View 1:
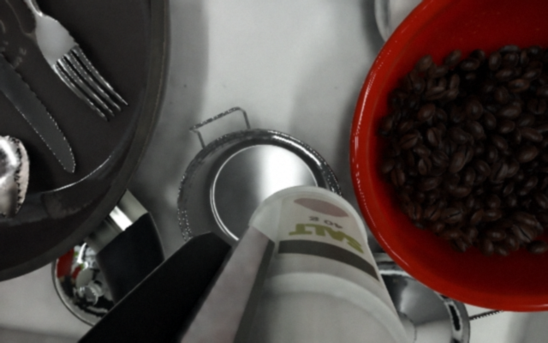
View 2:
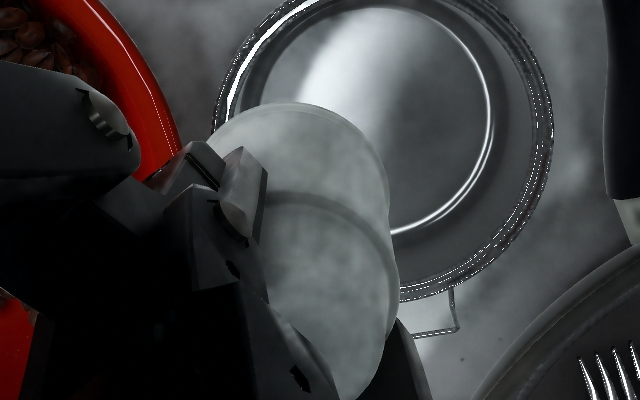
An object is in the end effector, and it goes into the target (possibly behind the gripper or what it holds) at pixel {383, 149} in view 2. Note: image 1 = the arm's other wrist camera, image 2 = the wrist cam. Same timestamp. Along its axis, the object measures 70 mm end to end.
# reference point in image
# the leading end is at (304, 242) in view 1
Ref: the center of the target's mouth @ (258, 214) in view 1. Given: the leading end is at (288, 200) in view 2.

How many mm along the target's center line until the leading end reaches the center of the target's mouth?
46.8 mm
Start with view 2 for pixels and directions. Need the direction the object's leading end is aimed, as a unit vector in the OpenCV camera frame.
[-0.04, -0.32, 0.95]
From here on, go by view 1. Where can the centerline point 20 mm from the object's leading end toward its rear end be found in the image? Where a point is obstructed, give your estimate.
(305, 272)
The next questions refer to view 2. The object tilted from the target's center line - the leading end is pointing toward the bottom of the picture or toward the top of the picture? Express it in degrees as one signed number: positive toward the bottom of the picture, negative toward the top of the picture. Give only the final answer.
-1
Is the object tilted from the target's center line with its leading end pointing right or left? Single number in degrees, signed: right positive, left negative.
-1
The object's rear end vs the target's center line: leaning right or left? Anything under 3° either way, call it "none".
none
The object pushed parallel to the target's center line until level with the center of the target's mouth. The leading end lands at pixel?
(291, 150)
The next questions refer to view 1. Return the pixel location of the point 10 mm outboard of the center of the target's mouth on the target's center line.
(255, 221)
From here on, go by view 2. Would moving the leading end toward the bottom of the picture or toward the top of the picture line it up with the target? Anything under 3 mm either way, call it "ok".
ok
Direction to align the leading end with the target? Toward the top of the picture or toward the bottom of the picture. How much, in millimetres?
0.1 mm up
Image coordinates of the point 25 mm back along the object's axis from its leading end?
(288, 240)
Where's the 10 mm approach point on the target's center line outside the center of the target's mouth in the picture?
(386, 157)
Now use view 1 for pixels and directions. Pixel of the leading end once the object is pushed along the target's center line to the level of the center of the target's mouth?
(302, 205)
